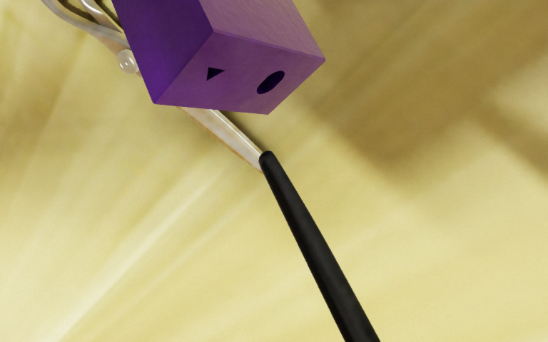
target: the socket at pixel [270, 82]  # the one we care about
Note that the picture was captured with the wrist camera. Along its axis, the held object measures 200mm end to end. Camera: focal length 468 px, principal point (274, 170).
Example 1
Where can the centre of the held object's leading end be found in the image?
(263, 153)
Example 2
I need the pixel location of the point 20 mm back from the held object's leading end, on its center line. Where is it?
(306, 235)
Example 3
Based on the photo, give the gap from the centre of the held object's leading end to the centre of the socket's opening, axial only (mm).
11.1
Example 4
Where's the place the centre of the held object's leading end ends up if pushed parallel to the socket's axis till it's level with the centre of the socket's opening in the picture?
(243, 110)
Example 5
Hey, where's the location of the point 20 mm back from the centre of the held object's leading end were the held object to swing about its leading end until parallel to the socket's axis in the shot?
(303, 238)
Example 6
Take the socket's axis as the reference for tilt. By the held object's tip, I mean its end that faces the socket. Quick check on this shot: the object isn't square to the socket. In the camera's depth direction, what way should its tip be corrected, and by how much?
Toward the camera, 2.6°
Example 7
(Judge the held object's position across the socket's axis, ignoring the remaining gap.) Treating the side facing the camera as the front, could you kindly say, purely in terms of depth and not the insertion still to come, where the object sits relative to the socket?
Behind it
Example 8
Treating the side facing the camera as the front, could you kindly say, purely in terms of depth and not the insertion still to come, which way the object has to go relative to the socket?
Toward the front
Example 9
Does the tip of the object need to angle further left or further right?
Further right
